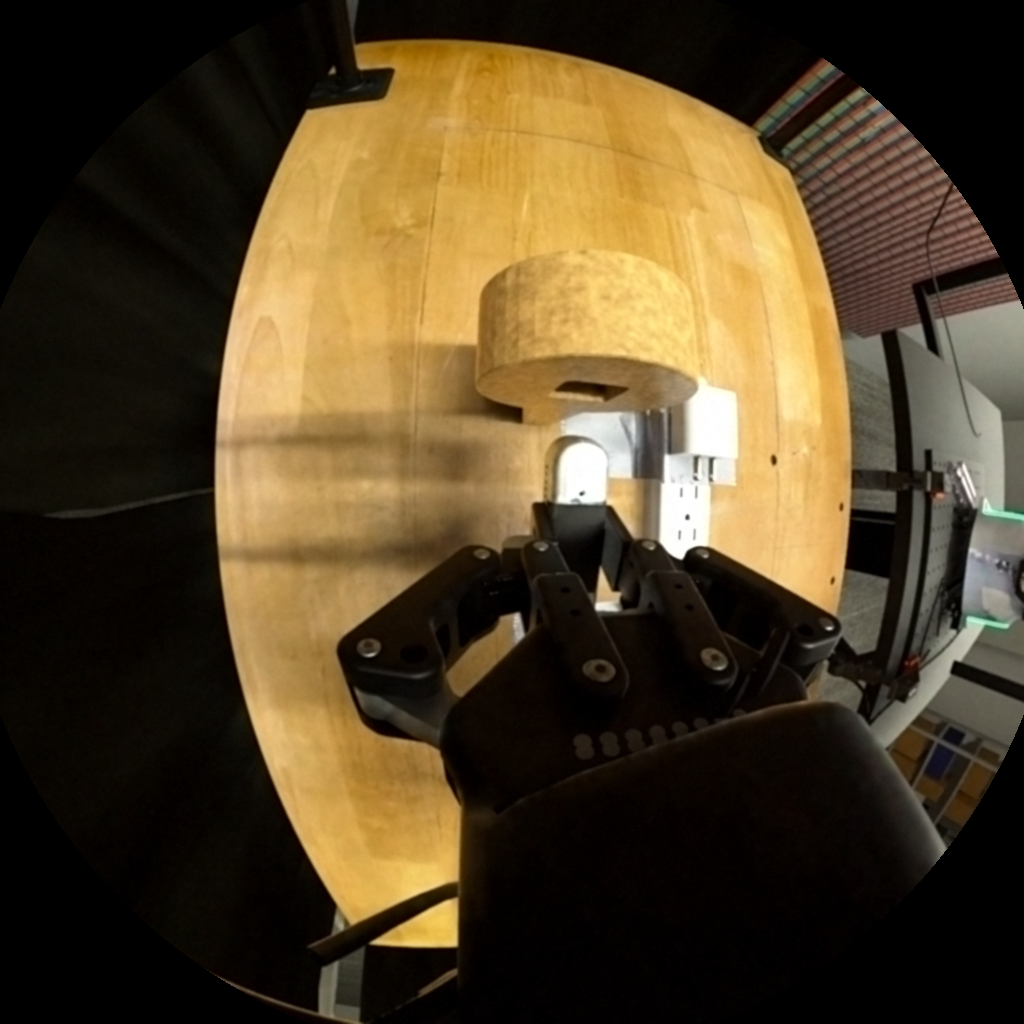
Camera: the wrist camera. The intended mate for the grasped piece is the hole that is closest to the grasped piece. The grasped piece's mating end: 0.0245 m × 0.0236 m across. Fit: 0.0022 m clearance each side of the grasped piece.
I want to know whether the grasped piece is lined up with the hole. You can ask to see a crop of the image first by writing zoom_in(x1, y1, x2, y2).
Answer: zoom_in(400, 330, 740, 670)
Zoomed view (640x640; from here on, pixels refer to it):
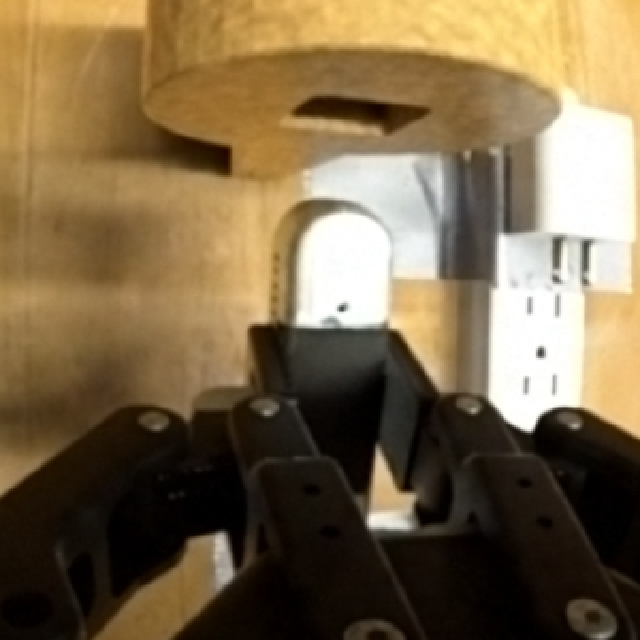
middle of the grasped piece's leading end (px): [333, 198]
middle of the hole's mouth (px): [353, 116]
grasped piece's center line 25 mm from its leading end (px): [327, 311]
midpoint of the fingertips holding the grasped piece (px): [319, 365]
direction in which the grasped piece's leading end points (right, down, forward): [0.03, -0.97, -0.23]
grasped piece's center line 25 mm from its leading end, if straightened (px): [331, 313]
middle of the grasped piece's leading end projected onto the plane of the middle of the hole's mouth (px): [333, 116]
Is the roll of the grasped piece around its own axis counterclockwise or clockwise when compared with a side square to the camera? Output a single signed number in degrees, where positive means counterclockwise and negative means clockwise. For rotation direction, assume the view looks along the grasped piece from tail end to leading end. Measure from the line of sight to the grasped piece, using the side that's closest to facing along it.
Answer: -12
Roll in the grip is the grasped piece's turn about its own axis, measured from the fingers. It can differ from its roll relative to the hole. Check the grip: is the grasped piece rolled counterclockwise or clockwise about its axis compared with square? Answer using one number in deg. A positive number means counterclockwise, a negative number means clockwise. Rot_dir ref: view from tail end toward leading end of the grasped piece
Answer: 0
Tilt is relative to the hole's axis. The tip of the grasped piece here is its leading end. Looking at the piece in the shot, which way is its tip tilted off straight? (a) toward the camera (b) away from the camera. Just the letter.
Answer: a
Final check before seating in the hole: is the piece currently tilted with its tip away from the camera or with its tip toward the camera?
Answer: It is tilted with its tip 9° toward the camera.
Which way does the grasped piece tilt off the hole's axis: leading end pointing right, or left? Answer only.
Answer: right
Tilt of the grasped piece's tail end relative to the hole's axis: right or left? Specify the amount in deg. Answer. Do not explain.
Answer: 2° left
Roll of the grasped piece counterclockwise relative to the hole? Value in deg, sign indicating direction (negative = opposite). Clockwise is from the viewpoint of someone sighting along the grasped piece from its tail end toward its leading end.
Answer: 7
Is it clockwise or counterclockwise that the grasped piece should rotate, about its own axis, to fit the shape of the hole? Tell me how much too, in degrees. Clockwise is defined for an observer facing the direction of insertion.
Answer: 7° clockwise
